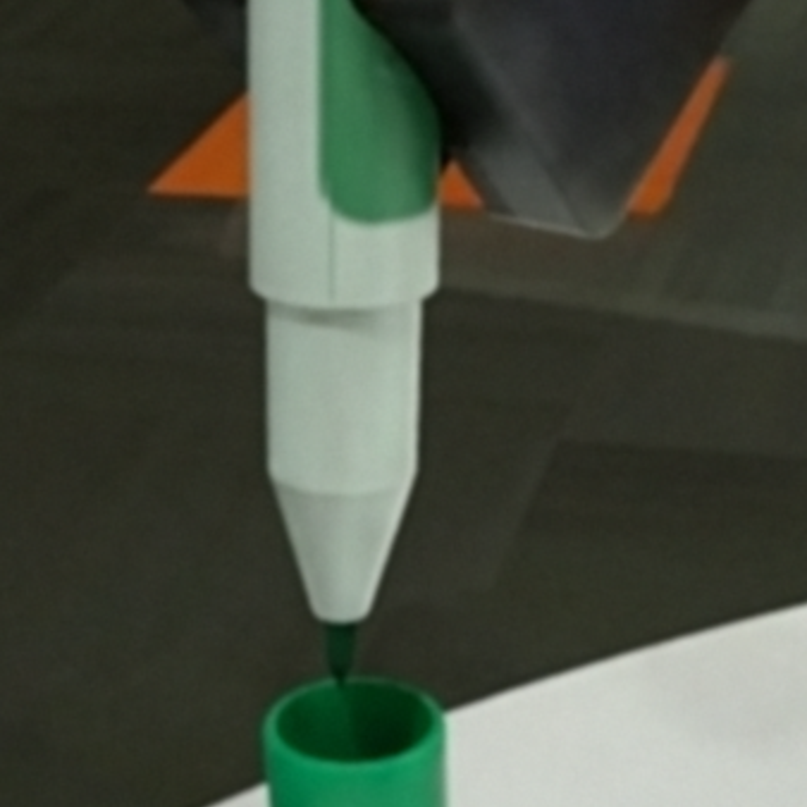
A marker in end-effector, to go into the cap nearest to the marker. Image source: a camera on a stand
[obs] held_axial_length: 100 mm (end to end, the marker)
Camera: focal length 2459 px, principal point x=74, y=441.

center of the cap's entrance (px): x=354, y=721
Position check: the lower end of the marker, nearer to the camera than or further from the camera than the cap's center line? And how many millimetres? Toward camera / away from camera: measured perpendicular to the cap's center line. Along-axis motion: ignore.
further, 1 mm
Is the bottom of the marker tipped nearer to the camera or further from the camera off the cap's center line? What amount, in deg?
nearer, 4°
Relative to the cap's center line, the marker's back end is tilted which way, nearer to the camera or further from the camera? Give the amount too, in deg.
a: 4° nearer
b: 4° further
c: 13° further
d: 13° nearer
b
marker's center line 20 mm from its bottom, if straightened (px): x=322, y=378
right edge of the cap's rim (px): x=434, y=718
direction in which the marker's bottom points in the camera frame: [0.03, 0.94, 0.34]
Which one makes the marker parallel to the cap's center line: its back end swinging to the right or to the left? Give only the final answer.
left
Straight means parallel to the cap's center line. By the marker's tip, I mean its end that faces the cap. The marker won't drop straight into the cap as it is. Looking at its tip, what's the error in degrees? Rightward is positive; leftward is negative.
-3°
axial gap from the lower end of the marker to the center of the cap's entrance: 2 mm
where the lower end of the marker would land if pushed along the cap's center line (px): x=341, y=717
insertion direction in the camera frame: [0.09, 0.91, 0.41]
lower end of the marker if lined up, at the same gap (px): x=352, y=693
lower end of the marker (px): x=339, y=689
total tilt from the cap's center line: 5°
